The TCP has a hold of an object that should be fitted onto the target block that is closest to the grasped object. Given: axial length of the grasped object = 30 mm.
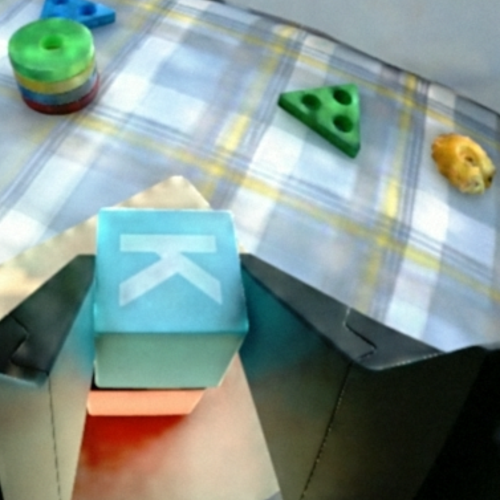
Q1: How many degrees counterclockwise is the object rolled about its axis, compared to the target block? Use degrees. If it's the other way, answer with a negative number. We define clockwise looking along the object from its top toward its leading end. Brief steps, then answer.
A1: Across its leading end, its midline runs from (98, 332) to (215, 333)
Matched to the target block, that would run from (98, 333) to (215, 332)
So it's rolled about 1° clockwise
Answer: -1
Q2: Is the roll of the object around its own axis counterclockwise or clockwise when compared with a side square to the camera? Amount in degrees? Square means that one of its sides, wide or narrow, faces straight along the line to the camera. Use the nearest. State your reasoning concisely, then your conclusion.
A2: Across its leading end, its midline runs from (98, 332) to (215, 333)
Square to the camera, that would run from (99, 323) to (215, 342)
So it's rolled about 10° counterclockwise
Answer: Counterclockwise, 10°
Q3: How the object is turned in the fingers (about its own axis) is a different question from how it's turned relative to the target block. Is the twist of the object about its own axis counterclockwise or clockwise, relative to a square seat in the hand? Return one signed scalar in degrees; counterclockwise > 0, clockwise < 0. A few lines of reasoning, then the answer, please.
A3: Across its leading end, its midline runs from (98, 332) to (215, 333)
Square in the fingers, that would run from (98, 333) to (215, 331)
So it's rolled about 2° clockwise
Answer: -2
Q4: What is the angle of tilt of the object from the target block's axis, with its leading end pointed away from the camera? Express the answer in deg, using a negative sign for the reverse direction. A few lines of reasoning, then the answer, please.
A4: Leading end at (157, 333)
30 mm back along its center line: (169, 266)
If it were straight, that would be at (169, 280)
The difference has a component of 13.7 px away from the camera
At about 4.56 px/mm, that's 13.7 / 4.56 = 3.0 mm
Its top leans asin(3.0 / 30) = 6° that way, so its leading end points toward the camera
Answer: -6
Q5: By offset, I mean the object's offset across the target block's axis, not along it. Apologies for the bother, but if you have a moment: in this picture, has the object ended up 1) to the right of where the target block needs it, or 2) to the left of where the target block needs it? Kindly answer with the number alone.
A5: 1
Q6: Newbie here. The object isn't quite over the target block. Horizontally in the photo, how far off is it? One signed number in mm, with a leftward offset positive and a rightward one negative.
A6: -2.9 mm
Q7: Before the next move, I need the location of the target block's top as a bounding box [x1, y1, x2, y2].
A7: [83, 279, 208, 391]
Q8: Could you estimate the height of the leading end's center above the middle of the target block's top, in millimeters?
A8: 1.5 mm
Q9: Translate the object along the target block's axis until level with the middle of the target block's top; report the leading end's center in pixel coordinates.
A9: (156, 335)
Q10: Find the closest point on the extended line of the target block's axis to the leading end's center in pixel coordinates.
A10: (145, 331)
